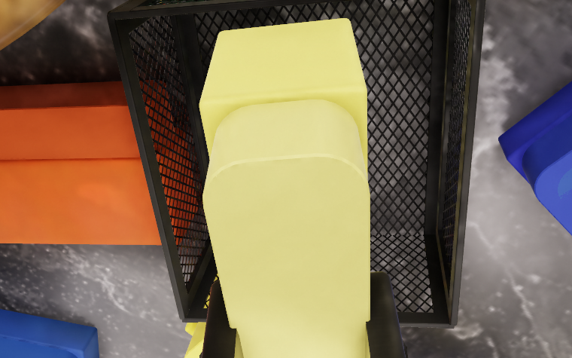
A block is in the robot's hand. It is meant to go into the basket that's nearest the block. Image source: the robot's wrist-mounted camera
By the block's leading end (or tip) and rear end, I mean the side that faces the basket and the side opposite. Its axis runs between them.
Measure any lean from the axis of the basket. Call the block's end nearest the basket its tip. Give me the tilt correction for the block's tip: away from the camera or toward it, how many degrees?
Away from the camera, 5°
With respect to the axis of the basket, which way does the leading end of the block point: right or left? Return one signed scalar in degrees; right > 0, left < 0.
-8
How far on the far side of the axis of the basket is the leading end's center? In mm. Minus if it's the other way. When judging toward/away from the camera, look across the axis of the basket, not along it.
-5
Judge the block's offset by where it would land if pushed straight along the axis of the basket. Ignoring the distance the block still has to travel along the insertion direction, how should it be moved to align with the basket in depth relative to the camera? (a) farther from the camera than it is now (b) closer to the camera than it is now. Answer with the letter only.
a
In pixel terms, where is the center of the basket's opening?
(300, 187)
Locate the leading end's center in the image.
(298, 191)
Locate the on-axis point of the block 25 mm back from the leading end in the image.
(300, 247)
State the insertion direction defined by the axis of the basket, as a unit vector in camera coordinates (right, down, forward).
[0.16, -0.54, 0.83]
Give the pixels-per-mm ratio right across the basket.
3.3
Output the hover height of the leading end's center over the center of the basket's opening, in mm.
12
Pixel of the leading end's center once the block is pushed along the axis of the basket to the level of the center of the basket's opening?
(303, 173)
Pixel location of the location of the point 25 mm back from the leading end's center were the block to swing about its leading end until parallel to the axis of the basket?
(287, 238)
